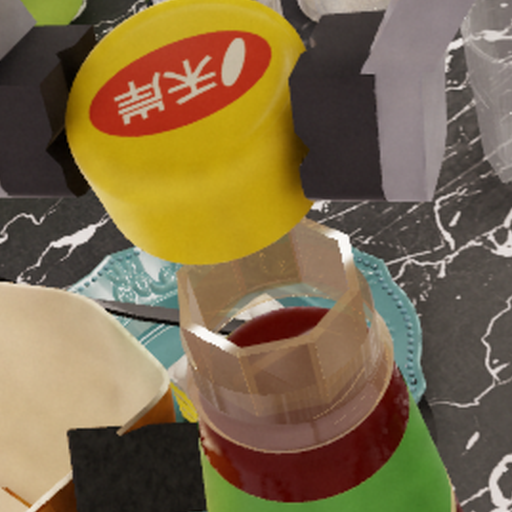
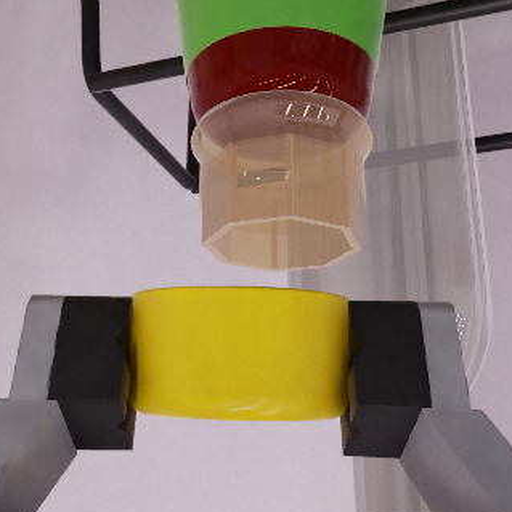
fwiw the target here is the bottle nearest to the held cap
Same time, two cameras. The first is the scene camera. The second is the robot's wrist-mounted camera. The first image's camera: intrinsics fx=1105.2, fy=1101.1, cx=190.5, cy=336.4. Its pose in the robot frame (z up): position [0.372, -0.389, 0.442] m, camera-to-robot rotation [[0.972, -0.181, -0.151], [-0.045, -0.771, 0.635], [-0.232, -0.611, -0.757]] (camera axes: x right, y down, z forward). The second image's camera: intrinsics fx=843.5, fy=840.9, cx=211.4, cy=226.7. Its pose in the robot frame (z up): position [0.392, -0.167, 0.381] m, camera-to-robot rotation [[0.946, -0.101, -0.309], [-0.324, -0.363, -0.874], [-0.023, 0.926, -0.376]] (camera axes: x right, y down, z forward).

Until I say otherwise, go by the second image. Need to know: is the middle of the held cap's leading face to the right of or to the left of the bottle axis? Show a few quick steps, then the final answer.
Leading end at [240, 296], bottle at [282, 246]
Gap along the axis ≈ 11.7 mm
Pushed straight on, it lands at [241, 222]
Its miss has a component of 40.9 px left
Scale that way ≈ 6.46 px/mm
Offset = 40.9 / 6.46 = 6.3 mm
So: Left
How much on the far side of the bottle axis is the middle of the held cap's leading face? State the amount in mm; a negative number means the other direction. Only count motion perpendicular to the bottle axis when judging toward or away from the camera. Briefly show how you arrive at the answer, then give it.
The second image: leading end at [240, 296], bottle at [282, 246]
The first image: leading end at [216, 164], bottle at [265, 280]
Let g be the gap along the axis, d the offset away from the second image's camera, and s the offset to the right in the second image
s ≈ -6.3 mm
In the second image it looks 7.3 mm out along the axis: 0.93 g + 0.36 d + 0.01 s = 7.3
In the first image it looks 16.6 mm out along the axis: 0.67 g - 0.68 d - 0.28 s = 16.6
Solving: g = 11.8 mm, d = -10.1 mm
So: -10.1
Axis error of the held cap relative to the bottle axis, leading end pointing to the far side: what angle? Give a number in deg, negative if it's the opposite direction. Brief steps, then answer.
If it were straight, the held cap would be seen about 73° from end-on
It's seen about 85° from end-on
Its back end leans 85 - 73 = 12° to the far side, so its leading end points to the near side
So: -12
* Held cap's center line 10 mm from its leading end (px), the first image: [195, 118]
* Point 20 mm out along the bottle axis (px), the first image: [235, 172]
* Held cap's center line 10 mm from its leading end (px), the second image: [238, 366]
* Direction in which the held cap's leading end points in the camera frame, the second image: [0.02, -0.98, 0.18]
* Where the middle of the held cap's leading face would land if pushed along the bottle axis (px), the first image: [234, 225]
